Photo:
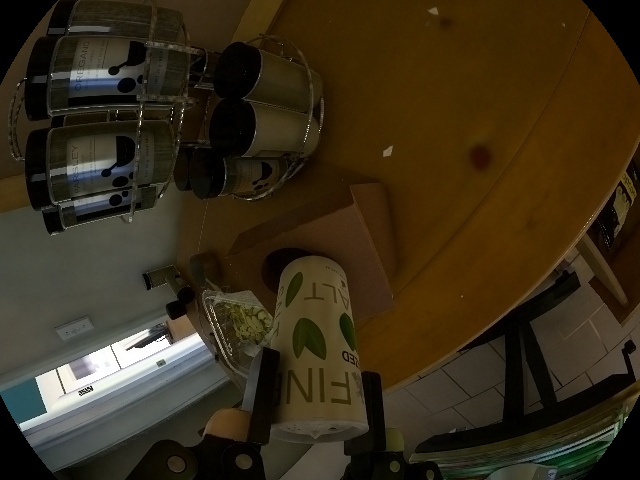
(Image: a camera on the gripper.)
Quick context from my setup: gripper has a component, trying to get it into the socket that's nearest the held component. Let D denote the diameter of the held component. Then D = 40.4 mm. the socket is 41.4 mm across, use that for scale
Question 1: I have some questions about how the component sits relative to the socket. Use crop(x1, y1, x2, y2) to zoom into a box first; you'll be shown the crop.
crop(160, 190, 440, 470)
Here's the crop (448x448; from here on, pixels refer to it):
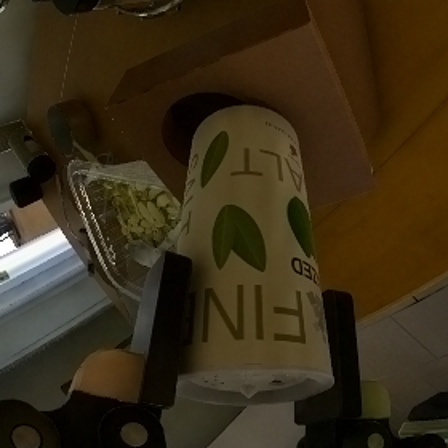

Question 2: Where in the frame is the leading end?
(245, 145)

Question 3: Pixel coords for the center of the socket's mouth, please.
(212, 136)

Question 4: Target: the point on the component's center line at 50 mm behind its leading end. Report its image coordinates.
(246, 255)

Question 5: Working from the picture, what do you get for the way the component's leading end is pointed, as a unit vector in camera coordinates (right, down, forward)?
[-0.03, -0.52, 0.85]

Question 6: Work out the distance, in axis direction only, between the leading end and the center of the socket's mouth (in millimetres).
3 mm

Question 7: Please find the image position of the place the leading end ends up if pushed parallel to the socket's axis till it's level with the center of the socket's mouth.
(245, 139)

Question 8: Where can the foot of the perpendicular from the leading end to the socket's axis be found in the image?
(211, 142)

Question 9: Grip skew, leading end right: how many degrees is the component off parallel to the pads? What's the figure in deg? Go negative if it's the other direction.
-2

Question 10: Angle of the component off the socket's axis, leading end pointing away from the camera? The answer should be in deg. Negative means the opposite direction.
-1

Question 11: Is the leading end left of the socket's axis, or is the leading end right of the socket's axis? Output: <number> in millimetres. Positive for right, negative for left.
13
